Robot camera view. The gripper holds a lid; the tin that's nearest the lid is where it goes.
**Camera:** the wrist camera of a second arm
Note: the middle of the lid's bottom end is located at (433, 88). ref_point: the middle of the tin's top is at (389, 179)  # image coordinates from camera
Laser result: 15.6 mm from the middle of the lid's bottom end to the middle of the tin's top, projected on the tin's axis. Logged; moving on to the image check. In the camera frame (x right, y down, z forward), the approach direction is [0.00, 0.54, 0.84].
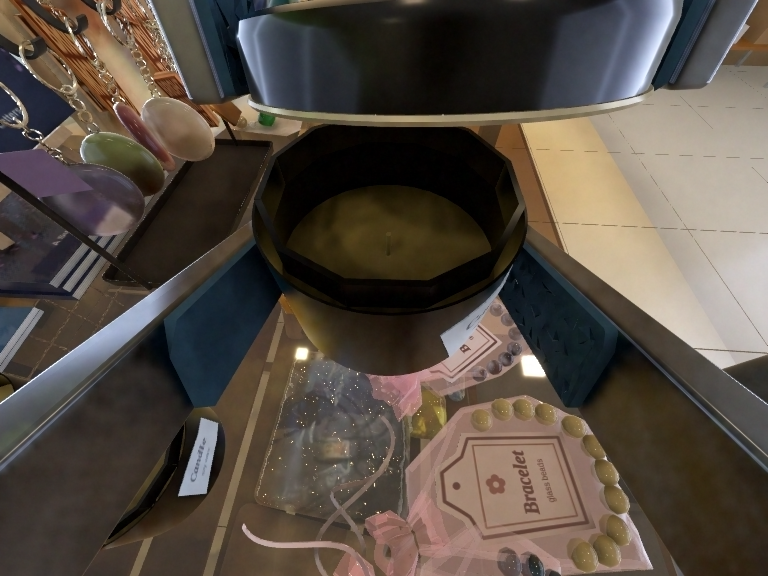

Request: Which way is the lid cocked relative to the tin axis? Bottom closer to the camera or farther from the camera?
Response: closer
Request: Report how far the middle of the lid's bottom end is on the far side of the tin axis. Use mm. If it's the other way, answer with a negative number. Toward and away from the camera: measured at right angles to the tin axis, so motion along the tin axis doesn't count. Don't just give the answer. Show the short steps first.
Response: Bottom at (433, 88), tin at (389, 179)
Gap along the axis ≈ 15.6 mm
Pushed straight on, it lands at (423, 162)
Its miss has a component of 18.8 px farther from the camera
Scale that way ≈ 2.69 px/mm
Offset = 18.8 / 2.69 = 7.0 mm
Final answer: 7.0
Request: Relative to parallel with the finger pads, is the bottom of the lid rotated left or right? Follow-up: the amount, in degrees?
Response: 0 degrees
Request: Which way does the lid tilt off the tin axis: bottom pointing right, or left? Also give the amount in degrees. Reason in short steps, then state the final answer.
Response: Bottom at (433, 88)
10 mm back along its center line: (437, 17)
If it were straight, that would be at (442, 19)
The difference has a component of 3.9 px left
At about 6.06 px/mm, that's 3.9 / 6.06 = 0.6 mm
Its rear end leans asin(0.6 / 10) = 3° that way, so its bottom points right
Final answer: 3 degrees right
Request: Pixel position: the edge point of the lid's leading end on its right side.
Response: (621, 82)
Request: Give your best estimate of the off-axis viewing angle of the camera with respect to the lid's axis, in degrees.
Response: 84
